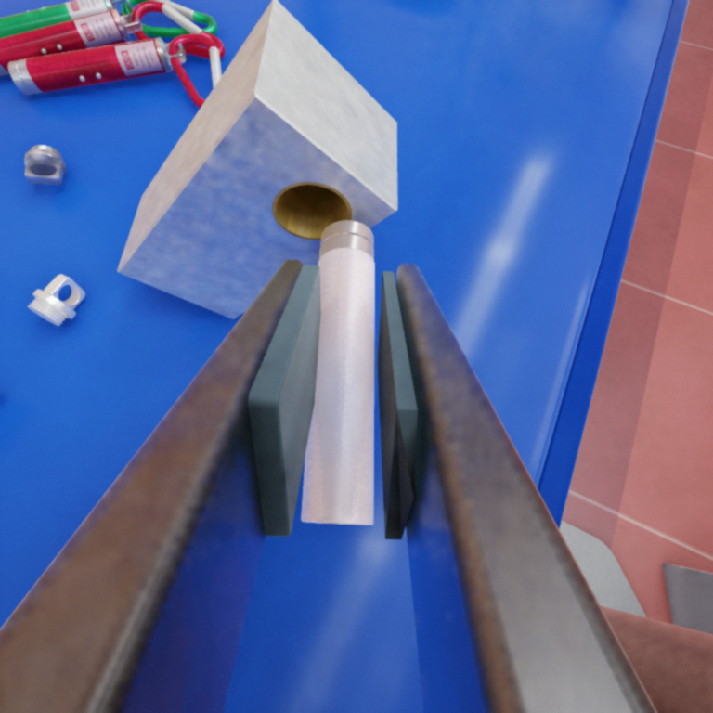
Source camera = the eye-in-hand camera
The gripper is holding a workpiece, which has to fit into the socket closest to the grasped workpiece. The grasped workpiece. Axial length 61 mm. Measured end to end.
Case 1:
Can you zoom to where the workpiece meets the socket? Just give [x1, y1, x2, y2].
[190, 100, 530, 440]
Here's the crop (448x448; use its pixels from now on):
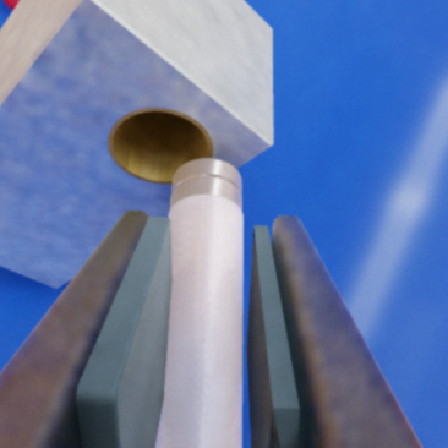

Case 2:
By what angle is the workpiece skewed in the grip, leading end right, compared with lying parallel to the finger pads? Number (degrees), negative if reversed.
1

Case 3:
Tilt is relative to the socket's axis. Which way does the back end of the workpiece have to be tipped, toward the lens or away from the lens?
Toward the lens

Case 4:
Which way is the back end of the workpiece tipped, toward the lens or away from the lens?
Away from the lens

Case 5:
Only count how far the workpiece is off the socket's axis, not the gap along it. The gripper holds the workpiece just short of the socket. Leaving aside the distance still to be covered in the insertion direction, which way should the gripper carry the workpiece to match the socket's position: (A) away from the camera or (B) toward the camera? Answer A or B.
B

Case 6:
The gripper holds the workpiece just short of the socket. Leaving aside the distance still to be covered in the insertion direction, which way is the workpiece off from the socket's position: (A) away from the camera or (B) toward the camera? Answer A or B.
A

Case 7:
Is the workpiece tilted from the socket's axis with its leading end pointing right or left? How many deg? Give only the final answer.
0°

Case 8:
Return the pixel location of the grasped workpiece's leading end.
x=207, y=175

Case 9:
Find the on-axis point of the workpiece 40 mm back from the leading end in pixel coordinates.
x=192, y=398

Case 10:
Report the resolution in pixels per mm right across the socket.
5.9

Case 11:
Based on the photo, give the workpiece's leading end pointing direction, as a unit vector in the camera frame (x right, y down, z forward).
[0.04, -0.92, 0.39]

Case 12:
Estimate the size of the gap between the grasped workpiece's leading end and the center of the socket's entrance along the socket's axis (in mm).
3 mm

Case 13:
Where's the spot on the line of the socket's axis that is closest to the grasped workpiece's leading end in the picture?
x=159, y=161

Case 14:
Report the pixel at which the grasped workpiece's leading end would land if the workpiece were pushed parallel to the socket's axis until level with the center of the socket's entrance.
x=208, y=163
